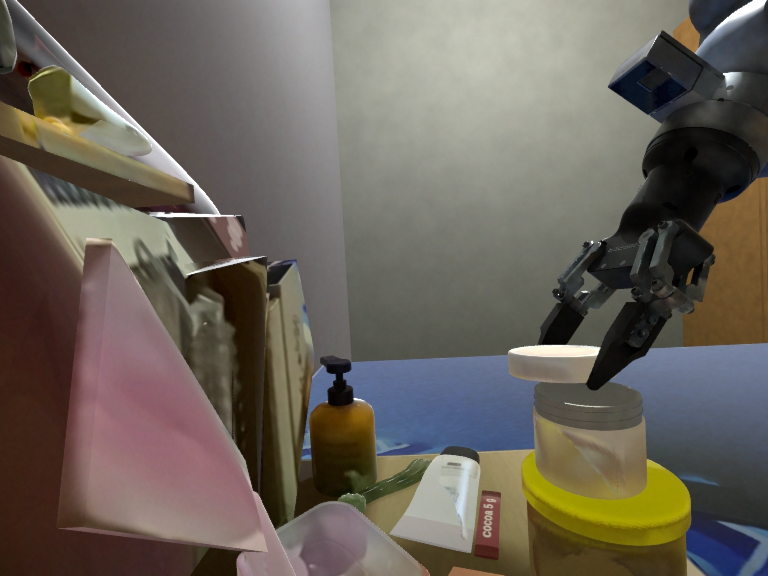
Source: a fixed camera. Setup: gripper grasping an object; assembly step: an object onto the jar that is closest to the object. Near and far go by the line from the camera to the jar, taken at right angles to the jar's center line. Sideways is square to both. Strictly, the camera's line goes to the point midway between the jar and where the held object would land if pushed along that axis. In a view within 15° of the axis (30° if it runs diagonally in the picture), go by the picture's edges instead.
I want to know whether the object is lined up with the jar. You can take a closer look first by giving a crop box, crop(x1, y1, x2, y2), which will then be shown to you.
crop(410, 270, 690, 550)
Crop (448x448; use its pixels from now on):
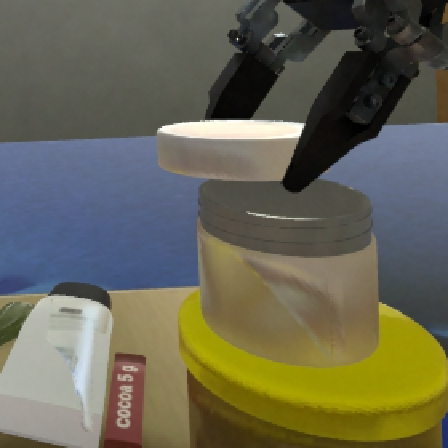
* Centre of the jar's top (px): (279, 193)
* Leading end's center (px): (240, 164)
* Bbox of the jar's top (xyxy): [198, 172, 370, 219]
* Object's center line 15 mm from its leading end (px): (237, 130)
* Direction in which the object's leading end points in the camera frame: [0.05, 1.00, -0.04]
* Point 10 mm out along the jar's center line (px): (278, 169)
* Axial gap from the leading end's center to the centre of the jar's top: 6.5 mm
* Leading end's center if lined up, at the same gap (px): (279, 177)
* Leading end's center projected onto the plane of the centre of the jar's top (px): (240, 179)
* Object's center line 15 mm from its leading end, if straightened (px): (238, 131)
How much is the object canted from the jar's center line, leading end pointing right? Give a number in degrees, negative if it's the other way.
2
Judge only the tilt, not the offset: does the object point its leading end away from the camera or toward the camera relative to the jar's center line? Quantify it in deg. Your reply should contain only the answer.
Toward, 4 degrees
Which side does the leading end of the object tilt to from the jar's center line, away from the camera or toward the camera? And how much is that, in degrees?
Toward, 4 degrees
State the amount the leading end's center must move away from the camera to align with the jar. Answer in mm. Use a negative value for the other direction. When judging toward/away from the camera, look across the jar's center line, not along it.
-17.3
